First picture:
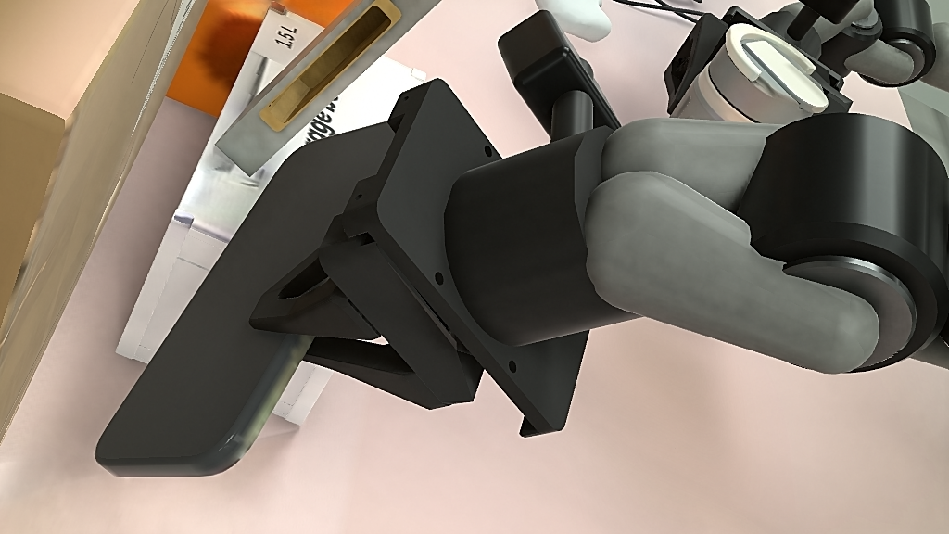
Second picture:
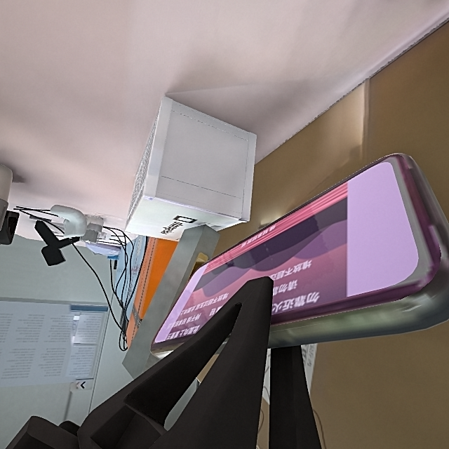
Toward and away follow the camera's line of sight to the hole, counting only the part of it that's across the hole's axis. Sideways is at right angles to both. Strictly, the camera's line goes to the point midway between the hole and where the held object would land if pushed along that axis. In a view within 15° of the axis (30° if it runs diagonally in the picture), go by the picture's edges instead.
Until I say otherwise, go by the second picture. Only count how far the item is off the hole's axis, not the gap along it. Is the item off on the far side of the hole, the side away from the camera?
No
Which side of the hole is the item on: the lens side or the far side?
the lens side
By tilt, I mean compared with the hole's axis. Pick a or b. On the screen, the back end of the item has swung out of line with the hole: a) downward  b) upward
b
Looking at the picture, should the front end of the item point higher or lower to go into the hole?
higher
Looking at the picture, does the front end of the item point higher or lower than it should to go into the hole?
lower
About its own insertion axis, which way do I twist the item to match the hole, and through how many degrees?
Counterclockwise, through 15.8 degrees.
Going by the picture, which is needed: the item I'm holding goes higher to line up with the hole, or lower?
higher
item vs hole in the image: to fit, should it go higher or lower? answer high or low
high
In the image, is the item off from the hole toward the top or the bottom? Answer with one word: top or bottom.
bottom
